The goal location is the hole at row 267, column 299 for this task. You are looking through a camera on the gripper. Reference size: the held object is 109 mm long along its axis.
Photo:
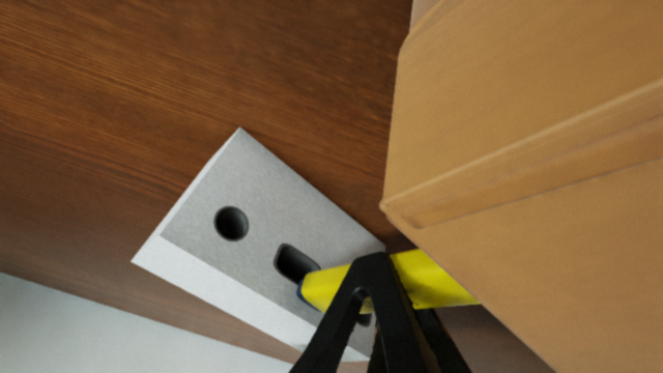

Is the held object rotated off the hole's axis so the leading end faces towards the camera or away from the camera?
towards

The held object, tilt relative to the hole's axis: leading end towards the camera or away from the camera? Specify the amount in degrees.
towards, 5 deg

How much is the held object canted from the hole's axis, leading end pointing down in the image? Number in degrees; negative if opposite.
-5

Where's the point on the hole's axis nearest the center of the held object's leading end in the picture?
(304, 265)

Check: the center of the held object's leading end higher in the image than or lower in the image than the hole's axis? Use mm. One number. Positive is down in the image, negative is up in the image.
14.1

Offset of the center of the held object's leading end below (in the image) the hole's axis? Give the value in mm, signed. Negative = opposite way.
14.1

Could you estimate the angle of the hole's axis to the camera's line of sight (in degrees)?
39 deg

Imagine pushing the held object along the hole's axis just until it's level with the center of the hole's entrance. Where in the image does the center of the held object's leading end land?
(303, 297)

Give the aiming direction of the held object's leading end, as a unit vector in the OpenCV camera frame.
[-0.74, 0.32, 0.59]

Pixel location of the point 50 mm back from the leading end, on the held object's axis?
(403, 282)

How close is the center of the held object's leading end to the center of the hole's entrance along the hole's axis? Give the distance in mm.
4.6 mm

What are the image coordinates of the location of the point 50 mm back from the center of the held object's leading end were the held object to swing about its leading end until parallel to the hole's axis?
(394, 273)

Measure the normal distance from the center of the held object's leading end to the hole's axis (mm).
14.3 mm

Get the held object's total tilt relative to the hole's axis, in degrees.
7 deg
